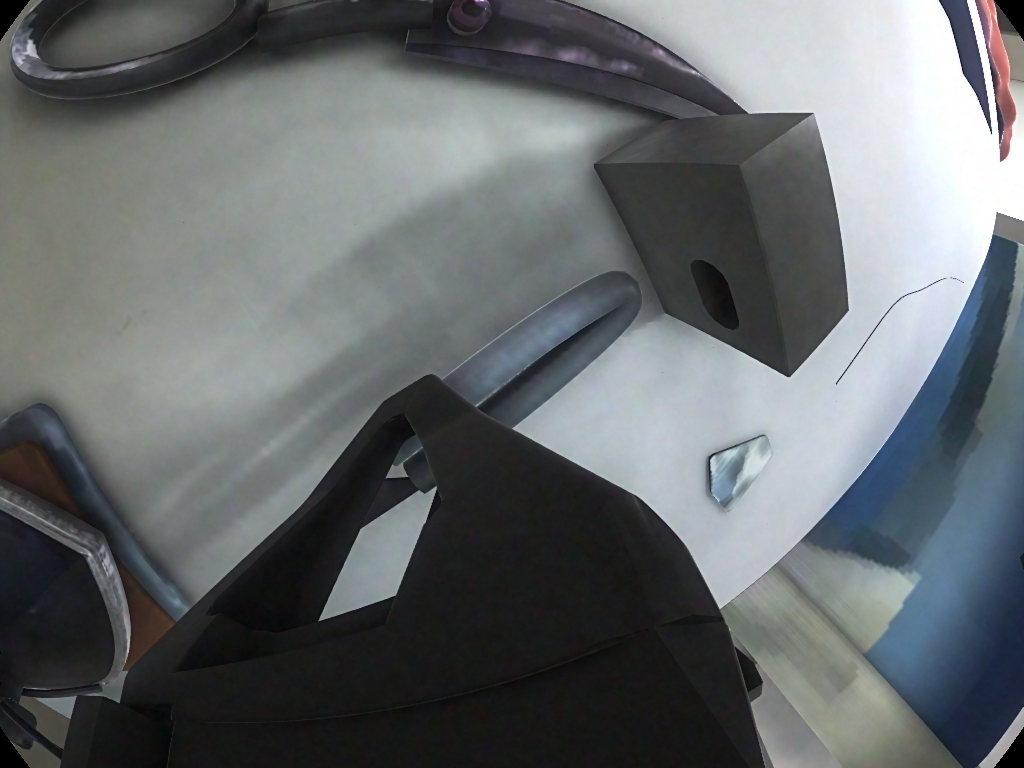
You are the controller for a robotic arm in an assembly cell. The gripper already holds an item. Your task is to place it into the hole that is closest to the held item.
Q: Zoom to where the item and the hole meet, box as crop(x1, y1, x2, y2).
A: crop(480, 120, 860, 500)
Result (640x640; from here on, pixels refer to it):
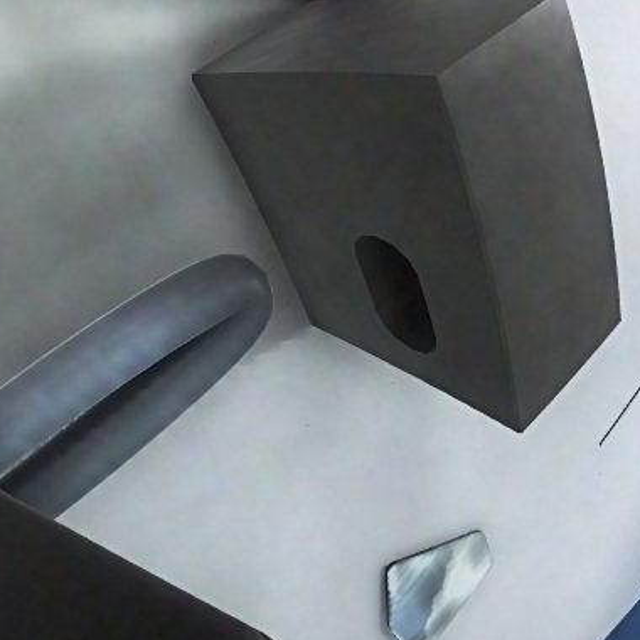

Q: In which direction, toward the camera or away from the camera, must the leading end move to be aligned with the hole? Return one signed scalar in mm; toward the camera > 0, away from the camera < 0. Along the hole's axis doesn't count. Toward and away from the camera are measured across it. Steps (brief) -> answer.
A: Leading end at [262, 275], hole at [396, 295]
Gap along the axis ≈ 21.6 mm
Pushed straight in, it lands at [360, 198]
Its miss has a component of 33.6 px toward the camera
Scale that way ≈ 2.98 px/mm
Offset = 33.6 / 2.98 = 11.3 mm
=> -11.3

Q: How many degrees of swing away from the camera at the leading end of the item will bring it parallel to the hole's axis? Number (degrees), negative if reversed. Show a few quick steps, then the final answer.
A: Leading end at [262, 275]
30 mm back along its center line: [101, 398]
If it were straight, that would be at [101, 401]
The difference has a component of 1.9 px toward the camera
At about 0.87 px/mm, that's 1.9 / 0.87 = 2.2 mm
Its tail end leans asin(2.2 / 30) = 4° that way, so its leading end points away from the camera
=> -4
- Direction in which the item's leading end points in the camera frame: [0.79, -0.61, 0.07]
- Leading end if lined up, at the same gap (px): [307, 371]
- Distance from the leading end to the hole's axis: 19.3 mm
